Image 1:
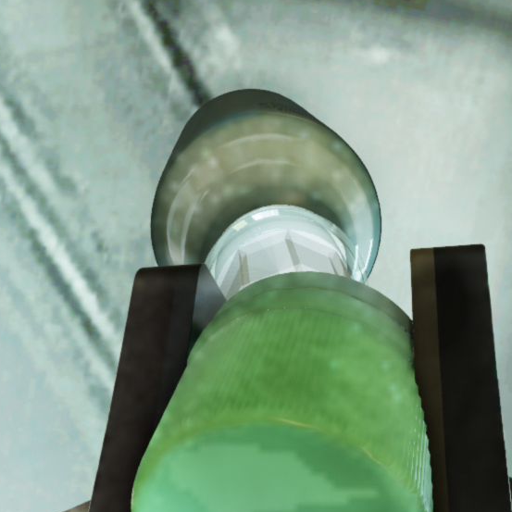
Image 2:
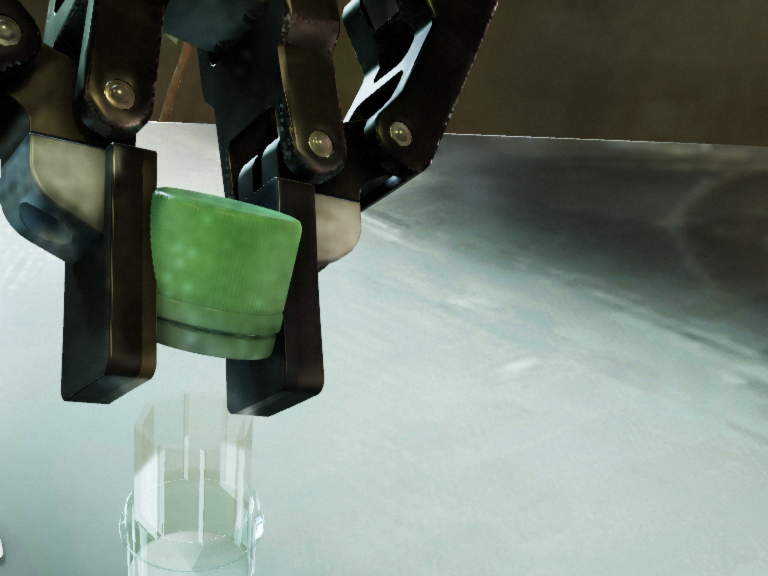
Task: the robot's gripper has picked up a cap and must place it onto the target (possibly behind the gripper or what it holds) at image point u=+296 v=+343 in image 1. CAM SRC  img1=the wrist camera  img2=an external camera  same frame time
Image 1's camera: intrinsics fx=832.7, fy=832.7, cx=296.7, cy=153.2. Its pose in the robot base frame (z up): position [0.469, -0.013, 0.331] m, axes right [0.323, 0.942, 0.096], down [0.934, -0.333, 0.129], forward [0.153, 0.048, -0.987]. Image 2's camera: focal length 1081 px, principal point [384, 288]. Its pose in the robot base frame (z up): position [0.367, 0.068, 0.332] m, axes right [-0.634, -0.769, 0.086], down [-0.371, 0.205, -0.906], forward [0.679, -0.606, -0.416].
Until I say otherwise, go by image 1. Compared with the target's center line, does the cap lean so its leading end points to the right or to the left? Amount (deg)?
18° right
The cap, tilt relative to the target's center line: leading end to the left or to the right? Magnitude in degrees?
18° right
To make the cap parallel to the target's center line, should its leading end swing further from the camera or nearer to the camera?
further
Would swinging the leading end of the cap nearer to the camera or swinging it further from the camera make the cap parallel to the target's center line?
further
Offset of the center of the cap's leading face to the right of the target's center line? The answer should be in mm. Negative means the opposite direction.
1
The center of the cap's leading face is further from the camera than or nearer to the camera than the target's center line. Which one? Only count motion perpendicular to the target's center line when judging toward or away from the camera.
nearer
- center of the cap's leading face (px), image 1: [316, 374]
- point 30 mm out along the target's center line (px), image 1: [327, 460]
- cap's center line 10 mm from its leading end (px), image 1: [300, 437]
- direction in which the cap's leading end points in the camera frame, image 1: [0.17, -0.35, 0.92]
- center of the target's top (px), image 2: [194, 419]
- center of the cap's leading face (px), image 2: [197, 338]
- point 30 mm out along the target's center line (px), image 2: [197, 261]
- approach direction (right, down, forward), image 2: [-0.09, 0.91, 0.42]
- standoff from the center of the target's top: 18 mm
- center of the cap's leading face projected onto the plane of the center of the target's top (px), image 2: [196, 429]
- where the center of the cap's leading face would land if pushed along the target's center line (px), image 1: [299, 320]
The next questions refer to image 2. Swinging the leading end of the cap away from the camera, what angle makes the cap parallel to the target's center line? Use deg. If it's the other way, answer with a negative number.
16
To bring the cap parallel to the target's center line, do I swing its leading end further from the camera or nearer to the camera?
further
